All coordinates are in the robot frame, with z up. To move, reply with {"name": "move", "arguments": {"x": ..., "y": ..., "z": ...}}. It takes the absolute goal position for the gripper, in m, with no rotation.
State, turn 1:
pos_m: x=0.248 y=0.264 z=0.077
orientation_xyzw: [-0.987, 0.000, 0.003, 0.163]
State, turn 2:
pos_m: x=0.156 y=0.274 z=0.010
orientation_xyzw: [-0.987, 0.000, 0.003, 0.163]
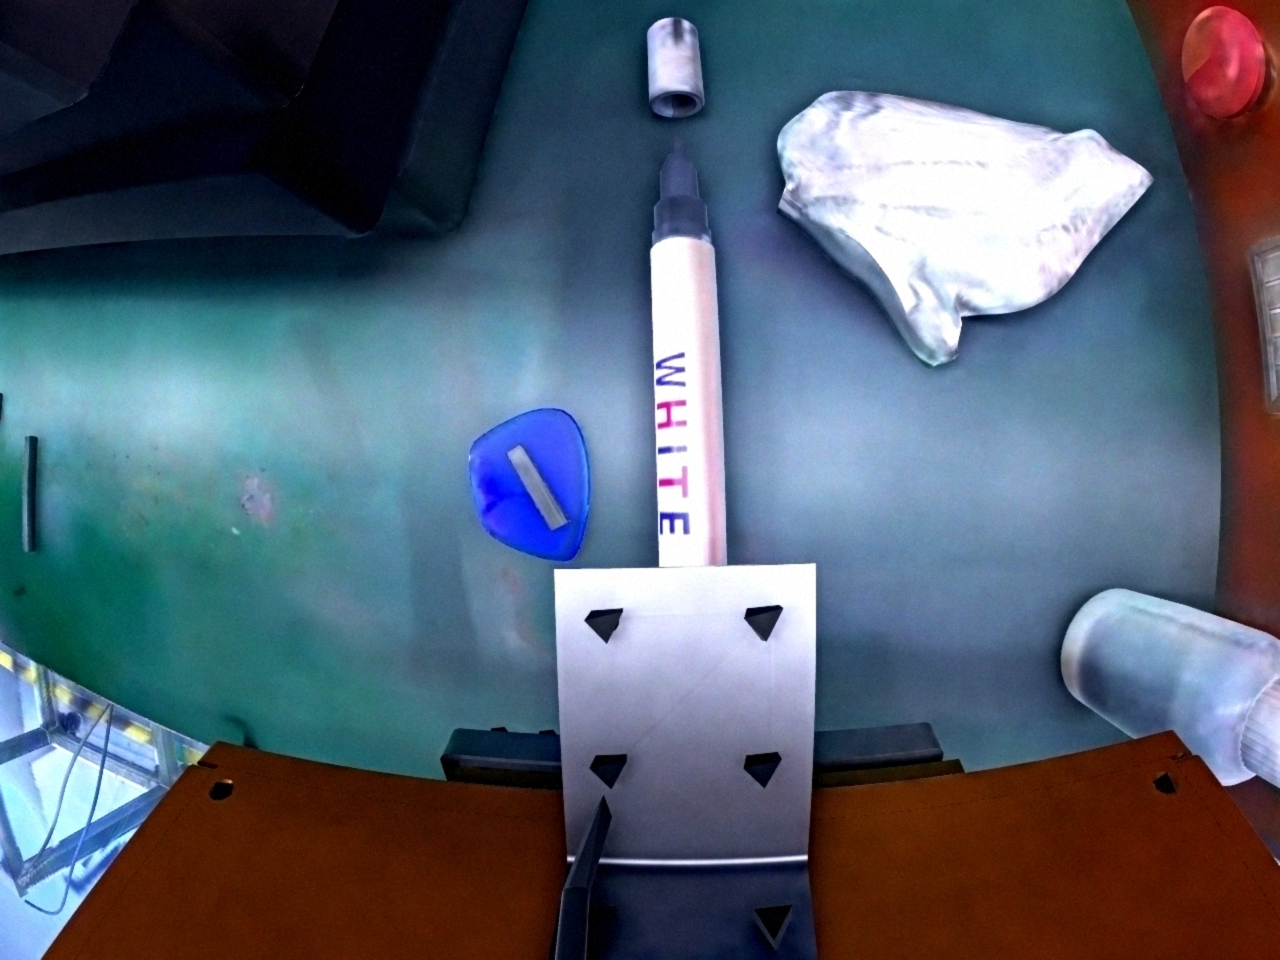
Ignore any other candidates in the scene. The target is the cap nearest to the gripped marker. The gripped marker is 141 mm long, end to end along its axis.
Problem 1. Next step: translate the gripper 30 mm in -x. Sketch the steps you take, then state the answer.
Now at x=0.156 y=0.274 z=0.010
Move by x=-0.030 y=0.000 z=0.000
x: 0.156 - 0.030 = 0.126
y: 0.274 + 0.000 = 0.274
z: 0.010 + 0.000 = 0.010
Answer: {"name": "move", "arguments": {"x": 0.126, "y": 0.274, "z": 0.010}}
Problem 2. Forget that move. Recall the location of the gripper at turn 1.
x=0.248 y=0.264 z=0.077
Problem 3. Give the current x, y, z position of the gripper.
x=0.156 y=0.274 z=0.010
